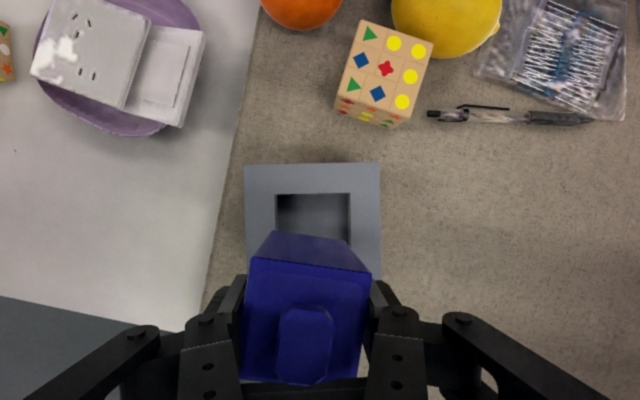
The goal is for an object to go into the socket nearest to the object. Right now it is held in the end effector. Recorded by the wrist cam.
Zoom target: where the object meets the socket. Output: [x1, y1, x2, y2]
[160, 80, 480, 400]
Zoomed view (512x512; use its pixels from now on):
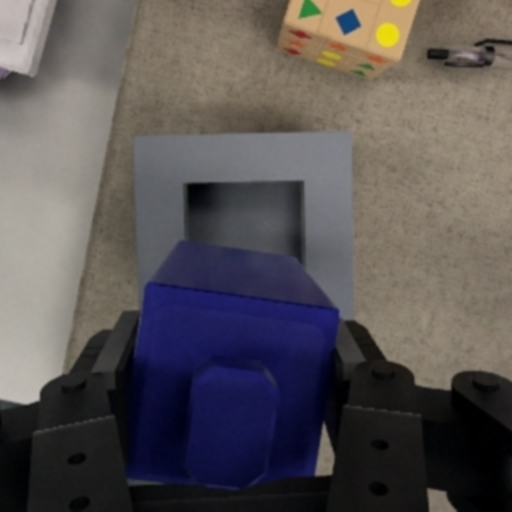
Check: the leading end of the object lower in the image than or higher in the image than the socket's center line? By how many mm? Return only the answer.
lower, 21.1 mm
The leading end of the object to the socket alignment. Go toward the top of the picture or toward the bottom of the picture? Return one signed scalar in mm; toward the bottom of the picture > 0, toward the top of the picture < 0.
-21.1
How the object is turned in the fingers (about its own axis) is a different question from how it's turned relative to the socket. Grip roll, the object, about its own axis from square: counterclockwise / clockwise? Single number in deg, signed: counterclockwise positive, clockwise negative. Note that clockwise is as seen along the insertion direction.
-10
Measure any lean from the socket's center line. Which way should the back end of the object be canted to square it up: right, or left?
It should be canted left.
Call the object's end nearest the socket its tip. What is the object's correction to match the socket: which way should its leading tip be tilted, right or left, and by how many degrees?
Right, 2 degrees
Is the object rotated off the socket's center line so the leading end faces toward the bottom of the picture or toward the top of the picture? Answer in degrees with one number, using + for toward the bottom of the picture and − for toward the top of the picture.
1
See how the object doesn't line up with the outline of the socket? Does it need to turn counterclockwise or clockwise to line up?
counterclockwise
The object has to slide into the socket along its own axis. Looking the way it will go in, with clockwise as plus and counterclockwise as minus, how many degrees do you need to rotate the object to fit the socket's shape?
-10°
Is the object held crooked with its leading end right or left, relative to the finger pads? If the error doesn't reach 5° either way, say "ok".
ok
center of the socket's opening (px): (245, 242)
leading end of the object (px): (228, 307)
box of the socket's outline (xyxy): [182, 179, 306, 303]
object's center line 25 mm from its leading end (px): (229, 326)
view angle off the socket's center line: 9°
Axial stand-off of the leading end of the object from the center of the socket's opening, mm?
Can't tell exactly from nearly end-on: probably 4 to 27 mm. A look from the side would help.
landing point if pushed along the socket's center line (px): (230, 293)
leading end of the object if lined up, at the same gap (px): (245, 250)
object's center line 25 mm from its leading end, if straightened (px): (226, 328)
